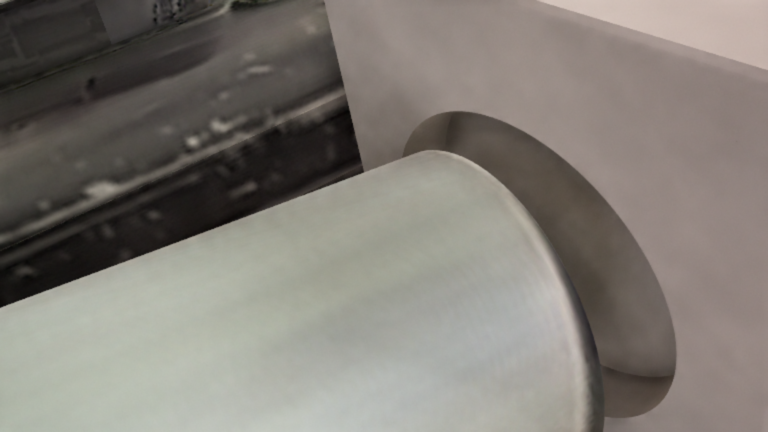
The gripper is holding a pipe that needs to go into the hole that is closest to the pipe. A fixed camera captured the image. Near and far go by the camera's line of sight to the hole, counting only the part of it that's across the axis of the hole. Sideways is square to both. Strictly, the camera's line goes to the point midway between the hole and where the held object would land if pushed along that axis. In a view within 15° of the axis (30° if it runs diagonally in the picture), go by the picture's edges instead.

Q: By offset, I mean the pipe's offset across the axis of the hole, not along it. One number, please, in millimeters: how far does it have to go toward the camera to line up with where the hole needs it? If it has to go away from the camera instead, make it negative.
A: +6 mm
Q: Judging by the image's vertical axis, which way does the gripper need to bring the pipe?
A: Up
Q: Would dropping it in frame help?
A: No
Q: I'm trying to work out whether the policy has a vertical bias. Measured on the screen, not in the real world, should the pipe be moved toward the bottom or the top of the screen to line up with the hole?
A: Top
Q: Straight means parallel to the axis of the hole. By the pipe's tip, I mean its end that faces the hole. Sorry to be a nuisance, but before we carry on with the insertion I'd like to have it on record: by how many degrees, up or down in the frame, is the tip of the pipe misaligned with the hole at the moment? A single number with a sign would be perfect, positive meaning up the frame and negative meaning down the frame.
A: -11°
